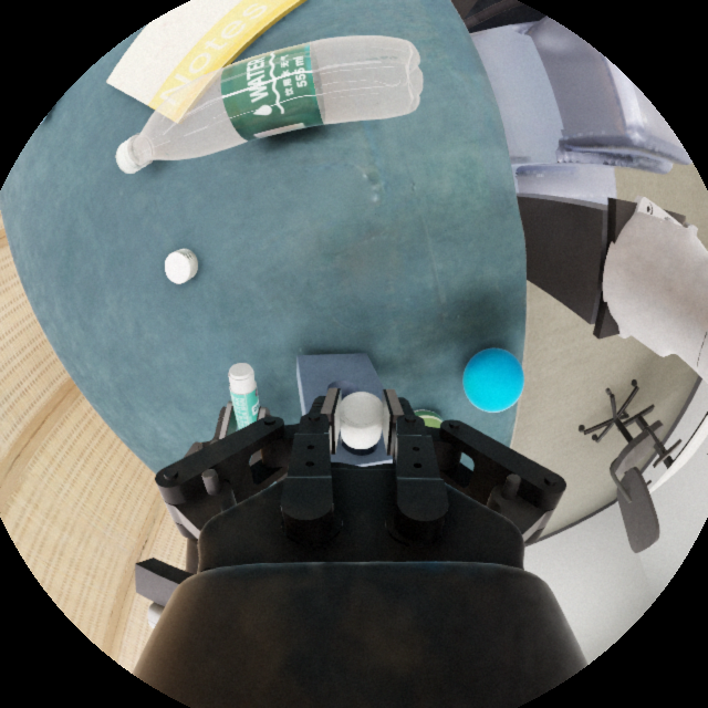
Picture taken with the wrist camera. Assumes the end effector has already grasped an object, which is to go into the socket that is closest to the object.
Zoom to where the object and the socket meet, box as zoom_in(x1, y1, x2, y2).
zoom_in(300, 390, 430, 520)
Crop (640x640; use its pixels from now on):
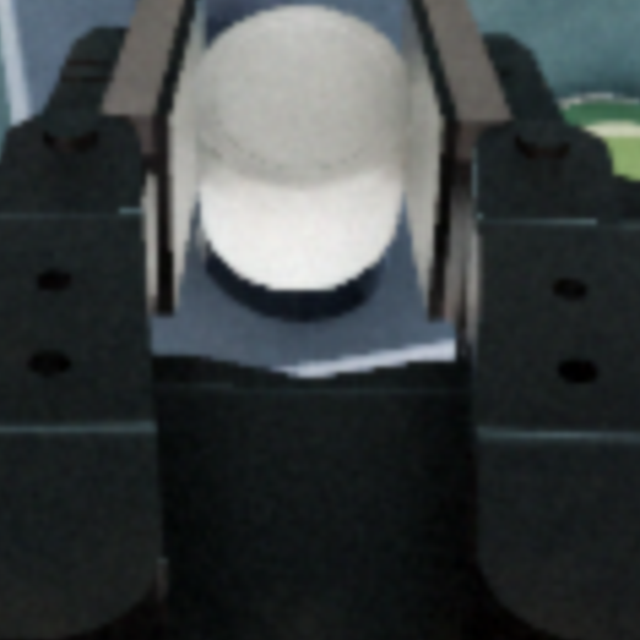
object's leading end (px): [299, 202]
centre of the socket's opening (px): [293, 244]
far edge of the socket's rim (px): [309, 175]
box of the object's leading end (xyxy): [200, 119, 398, 291]
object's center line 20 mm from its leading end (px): [301, 116]
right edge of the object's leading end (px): [397, 219]
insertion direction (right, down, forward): [-0.13, 0.83, 0.54]
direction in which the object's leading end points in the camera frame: [0.01, 0.72, 0.69]
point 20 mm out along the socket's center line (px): [317, 144]
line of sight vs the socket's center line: 40 deg
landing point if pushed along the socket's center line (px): [285, 262]
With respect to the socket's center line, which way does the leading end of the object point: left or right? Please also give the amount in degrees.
right, 6 deg
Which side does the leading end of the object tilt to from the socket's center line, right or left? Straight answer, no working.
right
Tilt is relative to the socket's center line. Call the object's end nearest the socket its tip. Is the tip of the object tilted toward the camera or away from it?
away
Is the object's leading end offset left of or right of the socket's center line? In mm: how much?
left, 0.5 mm
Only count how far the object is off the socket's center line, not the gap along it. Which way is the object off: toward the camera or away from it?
Toward the camera, 3.4 mm.
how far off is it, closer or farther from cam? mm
closer, 3.4 mm
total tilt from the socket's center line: 14 deg
